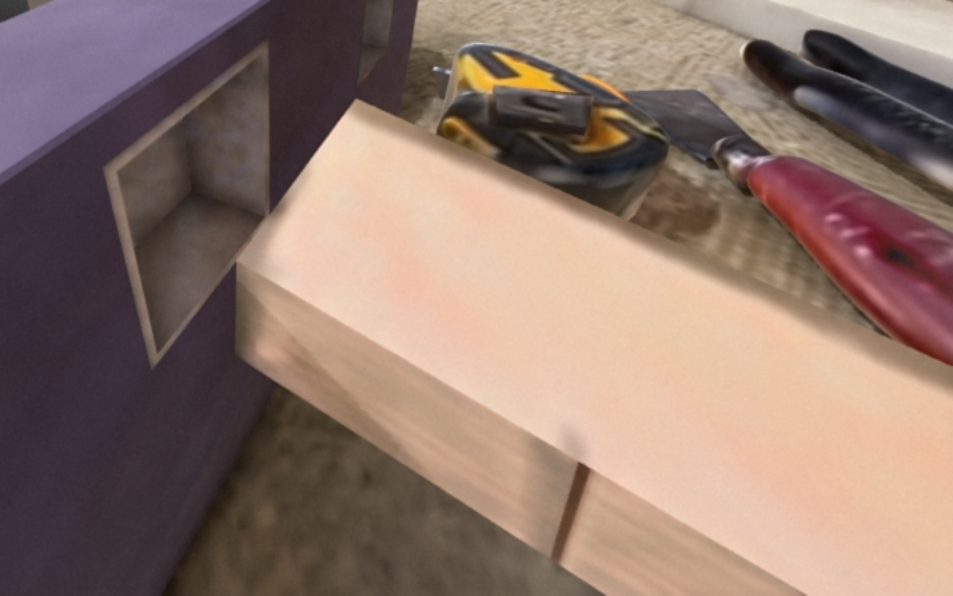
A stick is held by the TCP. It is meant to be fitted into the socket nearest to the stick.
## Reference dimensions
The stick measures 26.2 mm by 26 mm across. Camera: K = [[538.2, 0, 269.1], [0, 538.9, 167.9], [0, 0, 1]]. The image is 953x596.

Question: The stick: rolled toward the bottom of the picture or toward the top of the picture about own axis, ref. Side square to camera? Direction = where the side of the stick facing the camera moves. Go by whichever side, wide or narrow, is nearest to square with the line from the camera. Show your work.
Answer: Across its leading end, its midline runs from x=235, y=315 to x=339, y=165
Square to the camera, that would run from x=243, y=325 to x=340, y=143
So it's rolled about 30° toward the top of the picture
Answer: up
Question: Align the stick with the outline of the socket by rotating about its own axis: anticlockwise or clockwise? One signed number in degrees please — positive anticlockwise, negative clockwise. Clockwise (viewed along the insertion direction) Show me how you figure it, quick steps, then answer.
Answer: Across its leading end, its midline runs from x=235, y=315 to x=339, y=165
Matched to the socket, that would run from x=237, y=304 to x=335, y=177
So it's rolled about 11° anticlockwise
Answer: -11
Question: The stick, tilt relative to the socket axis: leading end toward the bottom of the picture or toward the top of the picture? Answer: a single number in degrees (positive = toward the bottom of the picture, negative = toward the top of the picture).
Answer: -9
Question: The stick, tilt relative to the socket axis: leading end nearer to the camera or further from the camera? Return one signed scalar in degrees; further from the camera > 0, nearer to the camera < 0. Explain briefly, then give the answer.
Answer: If it were straight, the stick would be seen about 73° from end-on
It's seen about 79° from end-on
Its rear end leans 79 - 73 = 6° further from the camera, so its leading end points nearer to the camera
Answer: -6
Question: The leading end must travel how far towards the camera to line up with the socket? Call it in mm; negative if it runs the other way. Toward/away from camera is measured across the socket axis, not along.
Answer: -1.7
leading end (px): x=292, y=232
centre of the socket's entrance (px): x=211, y=200
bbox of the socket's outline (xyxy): [116, 51, 265, 354]
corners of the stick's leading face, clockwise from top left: x=356, y=98, x=326, y=216, x=235, y=355, x=236, y=260
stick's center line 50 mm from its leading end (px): x=724, y=470
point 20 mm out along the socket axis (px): x=346, y=248
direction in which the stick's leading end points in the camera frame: [-0.85, -0.44, 0.28]
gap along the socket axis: 13.2 mm
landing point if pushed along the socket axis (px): x=205, y=201
